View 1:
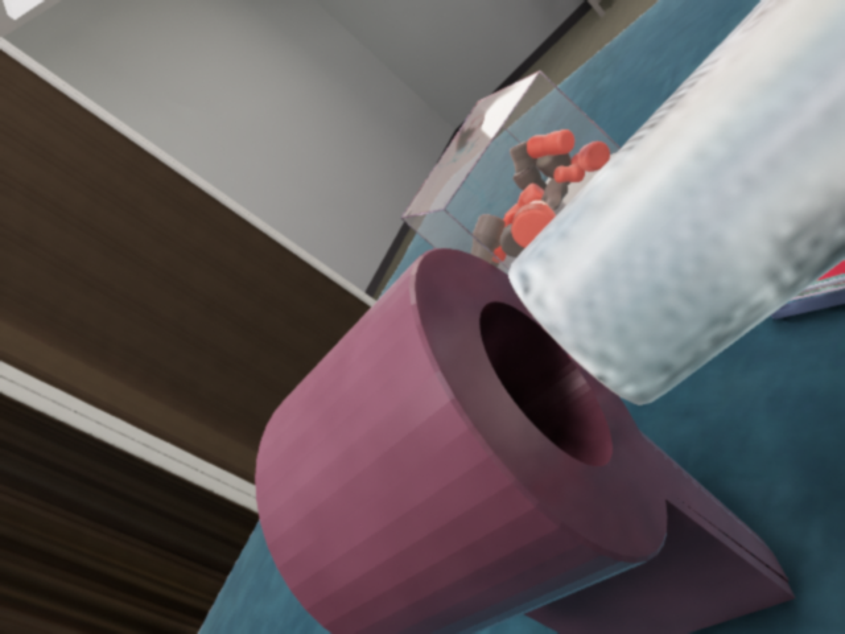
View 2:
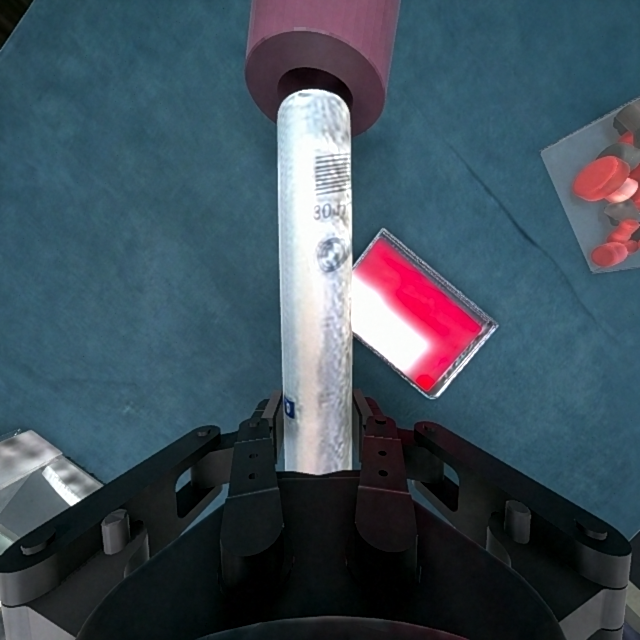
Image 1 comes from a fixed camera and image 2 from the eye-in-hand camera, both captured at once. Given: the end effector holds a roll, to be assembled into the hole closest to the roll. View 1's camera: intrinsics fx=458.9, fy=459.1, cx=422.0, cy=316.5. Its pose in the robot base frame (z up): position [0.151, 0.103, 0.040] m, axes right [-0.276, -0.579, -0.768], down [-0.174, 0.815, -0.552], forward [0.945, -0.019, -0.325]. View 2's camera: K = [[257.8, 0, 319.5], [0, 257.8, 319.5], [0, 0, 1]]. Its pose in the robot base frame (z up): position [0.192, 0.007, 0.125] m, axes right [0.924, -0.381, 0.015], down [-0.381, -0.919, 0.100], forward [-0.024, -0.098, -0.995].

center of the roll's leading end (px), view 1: x=571, y=335
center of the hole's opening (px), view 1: x=547, y=375
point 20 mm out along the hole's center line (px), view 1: x=632, y=313
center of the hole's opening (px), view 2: x=315, y=100
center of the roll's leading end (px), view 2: x=313, y=114
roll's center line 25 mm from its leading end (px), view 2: x=314, y=168
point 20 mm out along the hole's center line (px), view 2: x=309, y=142
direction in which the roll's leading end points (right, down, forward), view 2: [-0.01, -1.00, -0.10]
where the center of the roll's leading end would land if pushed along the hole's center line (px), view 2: x=316, y=94
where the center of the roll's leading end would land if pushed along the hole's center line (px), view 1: x=533, y=363

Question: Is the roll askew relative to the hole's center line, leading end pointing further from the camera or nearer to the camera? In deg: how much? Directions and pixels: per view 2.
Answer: further, 1.1°

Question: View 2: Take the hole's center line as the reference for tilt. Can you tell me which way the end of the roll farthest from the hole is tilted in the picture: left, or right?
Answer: Right

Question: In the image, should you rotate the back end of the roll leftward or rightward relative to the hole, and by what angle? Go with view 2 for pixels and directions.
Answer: Leftward, 8.7°

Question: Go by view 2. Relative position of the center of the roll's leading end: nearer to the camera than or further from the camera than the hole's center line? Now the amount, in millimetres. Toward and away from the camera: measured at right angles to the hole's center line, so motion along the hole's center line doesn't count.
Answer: nearer, 4 mm
